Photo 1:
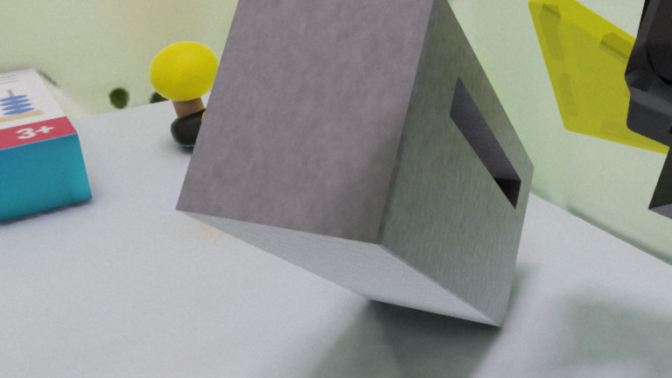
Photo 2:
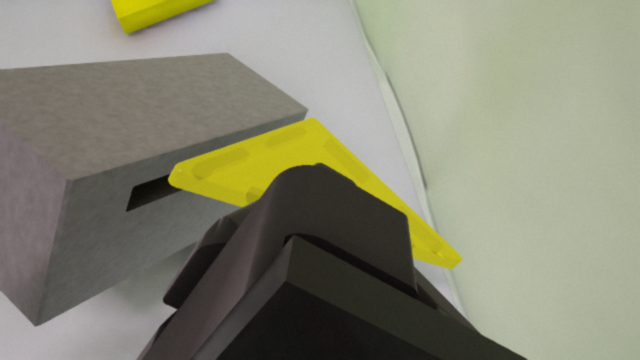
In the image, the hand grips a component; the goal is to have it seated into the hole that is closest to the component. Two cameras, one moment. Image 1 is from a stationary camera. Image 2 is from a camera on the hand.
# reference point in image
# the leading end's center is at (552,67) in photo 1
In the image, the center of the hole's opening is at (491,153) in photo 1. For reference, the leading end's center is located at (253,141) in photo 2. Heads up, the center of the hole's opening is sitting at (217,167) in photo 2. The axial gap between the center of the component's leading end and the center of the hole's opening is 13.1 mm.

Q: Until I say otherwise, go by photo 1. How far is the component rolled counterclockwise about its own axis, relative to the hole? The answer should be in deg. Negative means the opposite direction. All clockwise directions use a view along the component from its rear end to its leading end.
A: -1
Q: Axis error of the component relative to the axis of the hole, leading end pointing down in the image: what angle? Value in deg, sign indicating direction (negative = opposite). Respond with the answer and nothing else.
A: -9
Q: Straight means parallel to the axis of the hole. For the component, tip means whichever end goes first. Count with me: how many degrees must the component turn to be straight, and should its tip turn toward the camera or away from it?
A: 3 degrees, toward the camera.
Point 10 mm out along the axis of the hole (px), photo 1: (529,157)
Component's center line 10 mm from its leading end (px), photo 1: (591,75)
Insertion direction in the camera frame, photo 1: [-0.88, -0.12, 0.45]
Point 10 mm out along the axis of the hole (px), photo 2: (238,183)
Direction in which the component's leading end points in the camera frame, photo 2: [-0.71, -0.69, 0.16]
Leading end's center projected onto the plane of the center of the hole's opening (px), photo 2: (222,118)
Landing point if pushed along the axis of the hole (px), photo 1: (500,64)
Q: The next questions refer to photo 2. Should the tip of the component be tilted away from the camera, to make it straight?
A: Yes
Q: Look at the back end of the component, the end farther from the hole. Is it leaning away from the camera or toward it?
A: Away
